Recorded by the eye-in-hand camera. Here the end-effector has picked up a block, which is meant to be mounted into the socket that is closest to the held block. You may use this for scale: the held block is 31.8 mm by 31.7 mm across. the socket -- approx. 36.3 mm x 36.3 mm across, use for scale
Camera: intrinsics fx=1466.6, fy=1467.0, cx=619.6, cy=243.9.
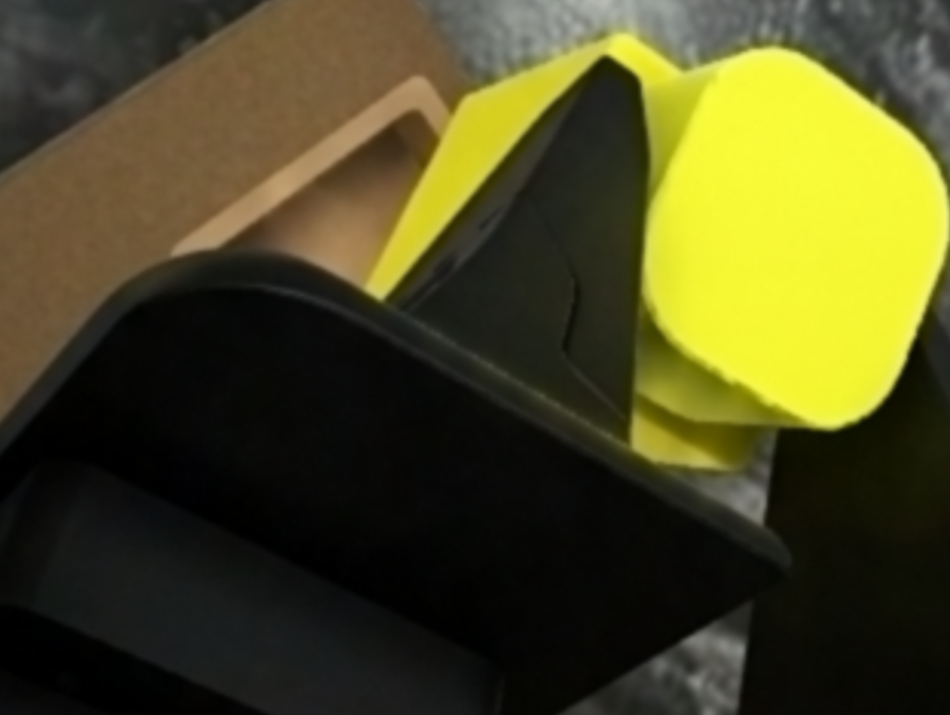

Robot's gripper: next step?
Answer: Swing the block's rear end 4° toward the bottom of the picture, pivoting on its leading end. Roll it 25° clockwise, as seen from its rear end. Shift the block 2.1 mm toward the bottom of the picture and 3.4 mm nearer to the camera. Then push it straight in.
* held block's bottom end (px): [518, 274]
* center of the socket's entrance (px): [389, 287]
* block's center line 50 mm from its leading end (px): [756, 243]
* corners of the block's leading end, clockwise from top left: [466, 90], [673, 225], [569, 455], [342, 330]
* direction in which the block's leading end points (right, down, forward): [-0.48, 0.07, 0.87]
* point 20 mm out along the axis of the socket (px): [446, 290]
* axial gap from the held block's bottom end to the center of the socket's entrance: 33.6 mm
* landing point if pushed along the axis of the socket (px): [412, 272]
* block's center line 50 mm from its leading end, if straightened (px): [763, 278]
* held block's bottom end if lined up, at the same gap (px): [491, 291]
